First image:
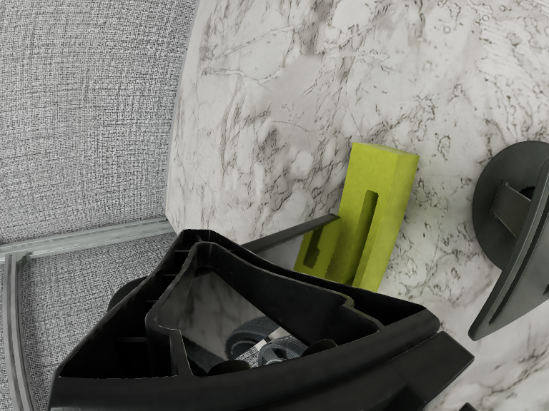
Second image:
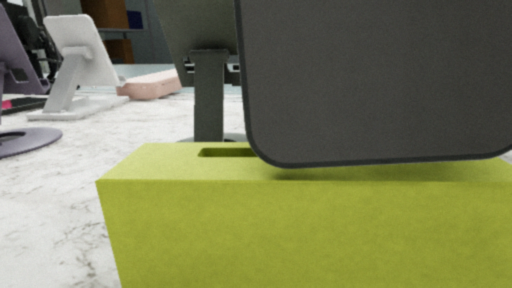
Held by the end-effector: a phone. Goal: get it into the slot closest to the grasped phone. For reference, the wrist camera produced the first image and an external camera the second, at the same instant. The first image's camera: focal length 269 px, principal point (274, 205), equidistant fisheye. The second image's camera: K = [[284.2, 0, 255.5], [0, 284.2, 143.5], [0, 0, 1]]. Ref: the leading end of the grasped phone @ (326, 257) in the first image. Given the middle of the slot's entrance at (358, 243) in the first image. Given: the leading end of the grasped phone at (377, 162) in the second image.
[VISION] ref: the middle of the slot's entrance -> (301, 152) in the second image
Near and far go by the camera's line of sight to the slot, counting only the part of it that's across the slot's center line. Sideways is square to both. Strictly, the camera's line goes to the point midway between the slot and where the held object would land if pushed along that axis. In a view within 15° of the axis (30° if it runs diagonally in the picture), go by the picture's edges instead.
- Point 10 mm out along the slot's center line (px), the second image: (302, 124)
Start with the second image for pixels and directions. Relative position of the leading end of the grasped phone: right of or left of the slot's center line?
Right
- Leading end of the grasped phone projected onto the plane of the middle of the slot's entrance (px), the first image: (330, 255)
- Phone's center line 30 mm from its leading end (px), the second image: (376, 49)
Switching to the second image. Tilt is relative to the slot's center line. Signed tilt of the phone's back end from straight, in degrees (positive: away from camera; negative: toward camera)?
+9°
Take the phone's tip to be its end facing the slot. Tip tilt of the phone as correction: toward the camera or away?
As correction, the tip should be tilted 9° away from the camera.
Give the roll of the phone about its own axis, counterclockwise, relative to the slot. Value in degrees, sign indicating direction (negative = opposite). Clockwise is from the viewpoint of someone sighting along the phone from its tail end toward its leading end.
-3
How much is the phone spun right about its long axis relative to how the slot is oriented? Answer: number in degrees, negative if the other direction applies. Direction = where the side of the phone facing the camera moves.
-3
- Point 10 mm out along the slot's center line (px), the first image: (350, 247)
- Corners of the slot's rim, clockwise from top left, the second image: (202, 147), (404, 147), (416, 157), (195, 157)
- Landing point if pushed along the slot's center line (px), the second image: (375, 177)
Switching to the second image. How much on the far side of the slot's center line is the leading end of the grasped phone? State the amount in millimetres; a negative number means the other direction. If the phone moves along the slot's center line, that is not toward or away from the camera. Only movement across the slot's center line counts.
-14.7
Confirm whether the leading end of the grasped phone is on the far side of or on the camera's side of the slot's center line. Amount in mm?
Camera's side, 14.7 mm
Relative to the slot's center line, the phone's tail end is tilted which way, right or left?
Left
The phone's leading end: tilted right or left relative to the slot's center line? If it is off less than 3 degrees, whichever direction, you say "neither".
Right
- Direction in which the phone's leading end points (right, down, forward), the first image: [0.61, -0.14, 0.78]
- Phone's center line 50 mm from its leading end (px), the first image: (285, 283)
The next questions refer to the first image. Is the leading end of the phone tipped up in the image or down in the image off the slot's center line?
Up
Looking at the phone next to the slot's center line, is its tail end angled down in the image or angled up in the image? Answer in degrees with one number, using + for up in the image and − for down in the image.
-5
